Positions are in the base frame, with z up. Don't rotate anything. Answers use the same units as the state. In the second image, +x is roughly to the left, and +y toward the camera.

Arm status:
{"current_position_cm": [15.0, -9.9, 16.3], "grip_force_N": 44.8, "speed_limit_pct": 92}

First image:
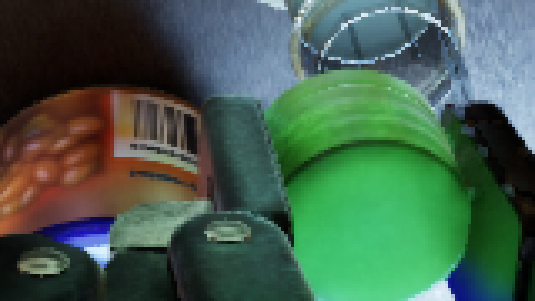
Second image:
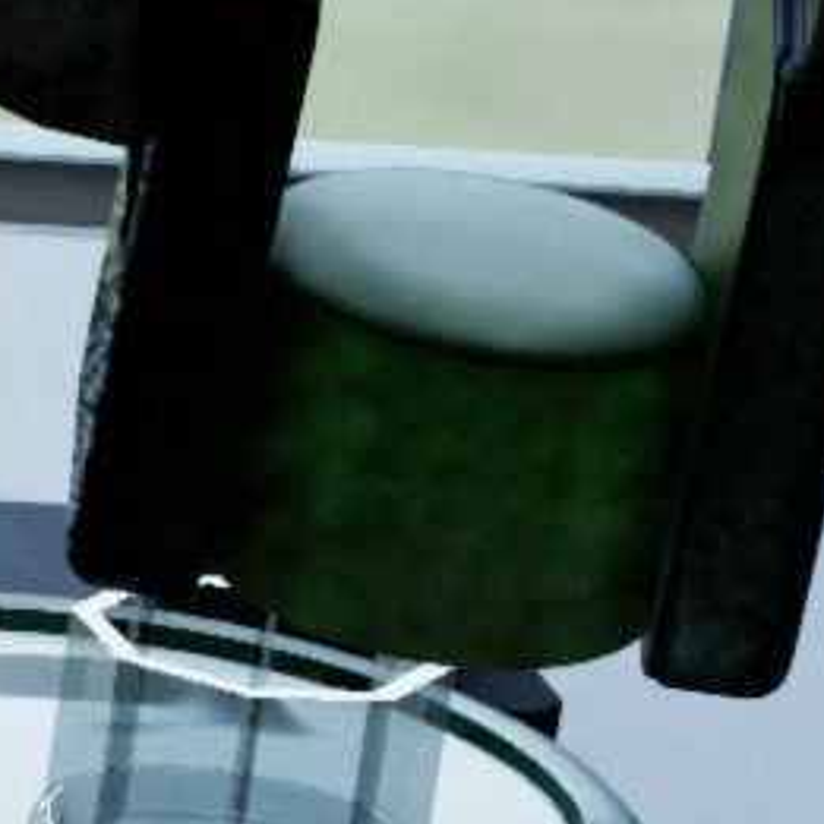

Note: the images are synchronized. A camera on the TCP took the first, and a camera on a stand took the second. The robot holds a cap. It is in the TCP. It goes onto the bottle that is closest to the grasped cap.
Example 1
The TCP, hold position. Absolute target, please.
[15.0, -9.9, 16.3]
